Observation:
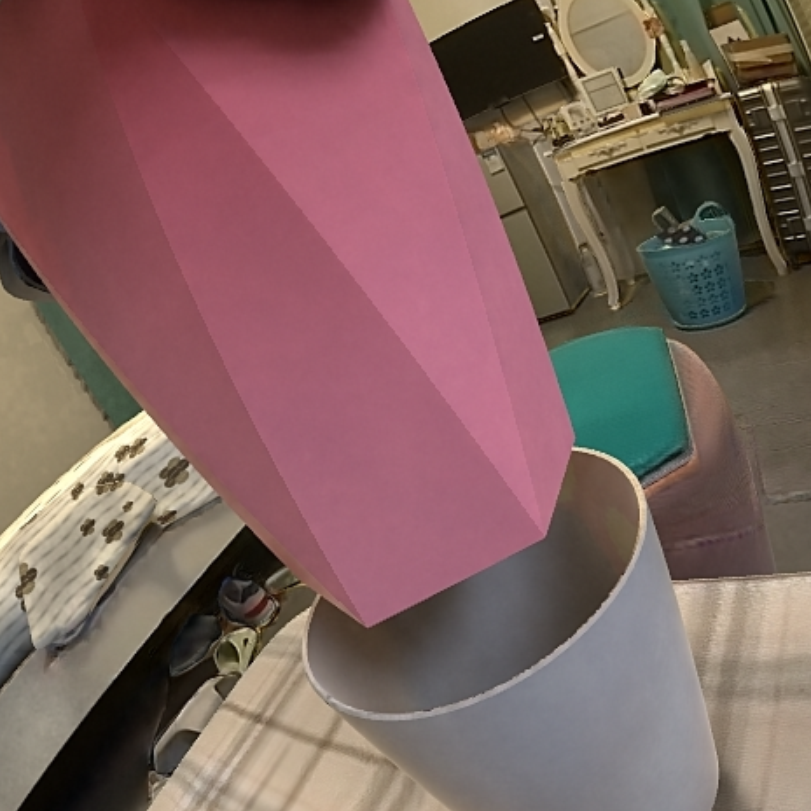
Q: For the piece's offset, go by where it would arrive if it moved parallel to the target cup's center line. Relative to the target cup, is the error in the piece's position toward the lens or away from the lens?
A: Toward the lens
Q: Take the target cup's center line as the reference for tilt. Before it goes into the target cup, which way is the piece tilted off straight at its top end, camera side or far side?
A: Far side
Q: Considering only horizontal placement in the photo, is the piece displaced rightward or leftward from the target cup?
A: It's displaced rightward.
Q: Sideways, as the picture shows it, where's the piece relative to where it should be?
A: Too far right
